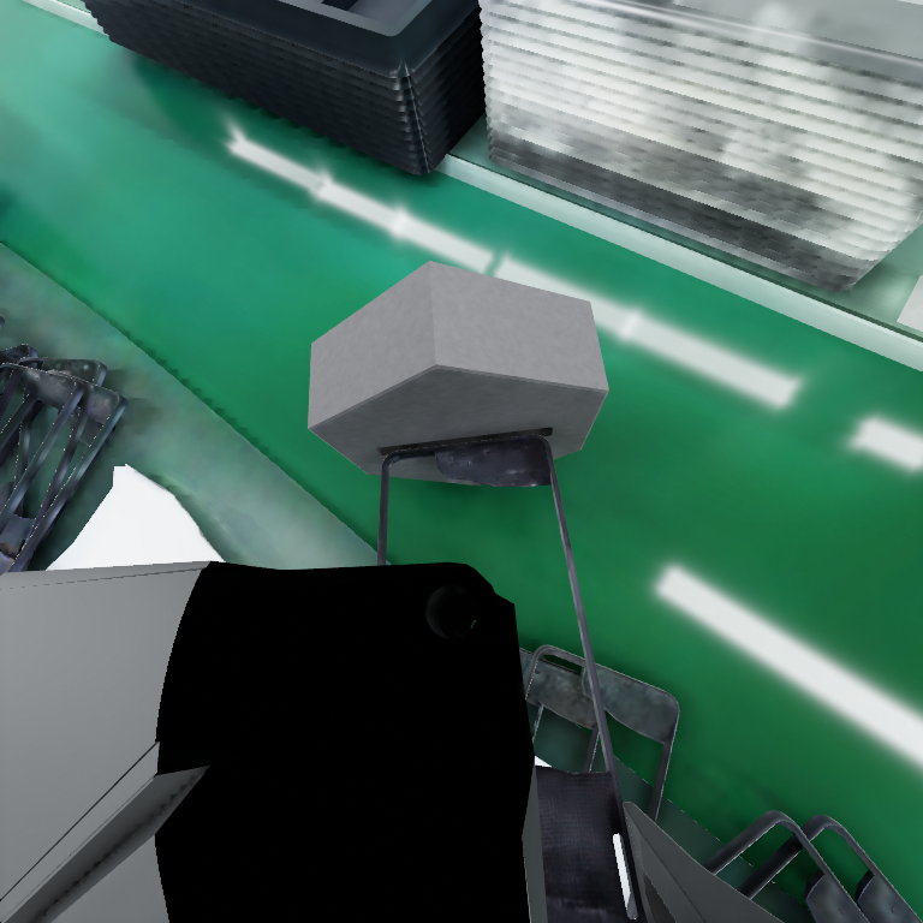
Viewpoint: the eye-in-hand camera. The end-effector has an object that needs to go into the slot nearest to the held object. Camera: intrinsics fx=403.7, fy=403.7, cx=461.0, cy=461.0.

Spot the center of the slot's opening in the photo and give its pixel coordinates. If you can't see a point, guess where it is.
[463, 441]
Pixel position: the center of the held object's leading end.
[464, 445]
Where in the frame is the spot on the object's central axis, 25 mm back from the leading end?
[467, 492]
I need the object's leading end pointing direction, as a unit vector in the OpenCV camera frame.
[-0.06, -0.85, 0.52]
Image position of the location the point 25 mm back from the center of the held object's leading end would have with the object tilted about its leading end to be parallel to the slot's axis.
[468, 496]
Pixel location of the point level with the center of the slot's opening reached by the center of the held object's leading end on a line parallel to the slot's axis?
[464, 442]
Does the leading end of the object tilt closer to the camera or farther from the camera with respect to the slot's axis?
farther
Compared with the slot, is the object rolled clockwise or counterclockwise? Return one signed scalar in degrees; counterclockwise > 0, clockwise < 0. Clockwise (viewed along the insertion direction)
-1
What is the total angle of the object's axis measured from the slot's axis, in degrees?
13
